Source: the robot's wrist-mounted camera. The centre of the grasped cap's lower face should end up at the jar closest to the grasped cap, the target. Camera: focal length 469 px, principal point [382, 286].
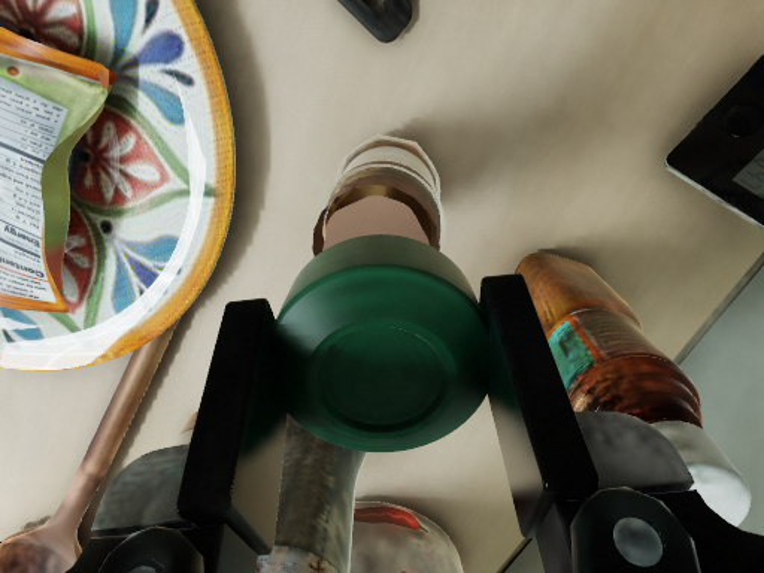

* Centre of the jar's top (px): [374, 249]
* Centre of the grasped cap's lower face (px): [381, 323]
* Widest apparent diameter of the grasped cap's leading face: 193 px
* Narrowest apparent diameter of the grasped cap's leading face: 164 px
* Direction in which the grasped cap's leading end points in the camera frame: [0.00, -0.46, 0.89]
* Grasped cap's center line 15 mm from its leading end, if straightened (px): [376, 361]
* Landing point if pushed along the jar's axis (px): [387, 266]

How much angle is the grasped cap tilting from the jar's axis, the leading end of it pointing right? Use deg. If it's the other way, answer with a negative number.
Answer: -4

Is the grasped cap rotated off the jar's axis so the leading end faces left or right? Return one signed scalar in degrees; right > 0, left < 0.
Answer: -4

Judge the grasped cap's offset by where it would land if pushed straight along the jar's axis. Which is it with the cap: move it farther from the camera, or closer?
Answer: Move it closer to the camera, 4.3 mm.

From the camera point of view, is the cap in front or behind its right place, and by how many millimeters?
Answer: Behind, 4.3 mm

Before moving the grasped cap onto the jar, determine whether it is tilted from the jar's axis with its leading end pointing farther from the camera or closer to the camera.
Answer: Closer

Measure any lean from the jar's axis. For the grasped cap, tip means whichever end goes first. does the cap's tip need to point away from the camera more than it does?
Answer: yes
